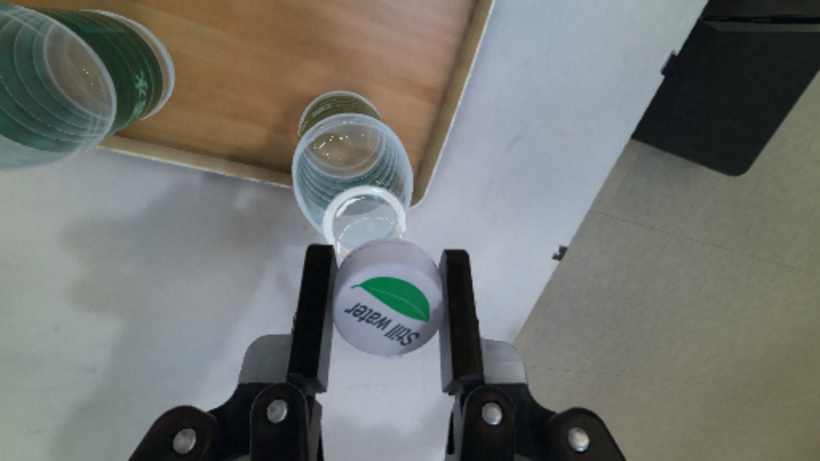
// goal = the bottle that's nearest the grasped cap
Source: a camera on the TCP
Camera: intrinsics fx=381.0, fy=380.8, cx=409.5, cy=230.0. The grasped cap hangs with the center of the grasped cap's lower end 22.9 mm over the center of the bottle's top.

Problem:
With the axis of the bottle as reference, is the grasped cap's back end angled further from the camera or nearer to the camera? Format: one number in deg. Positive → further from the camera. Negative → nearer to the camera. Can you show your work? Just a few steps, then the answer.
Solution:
If it were straight, the grasped cap would be seen about 37° from end-on
It's seen about 32° from end-on
Its back end leans 37 - 32 = 5° nearer to the camera, so its leading end points further from the camera
Answer: -5

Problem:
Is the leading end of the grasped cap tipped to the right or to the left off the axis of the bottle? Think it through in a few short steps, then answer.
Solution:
Leading end at (388, 284)
10 mm back along its center line: (388, 302)
If it were straight, that would be at (394, 304)
The difference has a component of 4.9 px to the left
At about 3.44 px/mm, that's 4.9 / 3.44 = 1.4 mm
Its back end leans asin(1.4 / 10) = 8° that way, so its leading end points to the right
Answer: Right
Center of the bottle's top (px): (370, 246)
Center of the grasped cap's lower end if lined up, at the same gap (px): (379, 282)
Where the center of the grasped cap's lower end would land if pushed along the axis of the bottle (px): (378, 248)
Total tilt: 10°
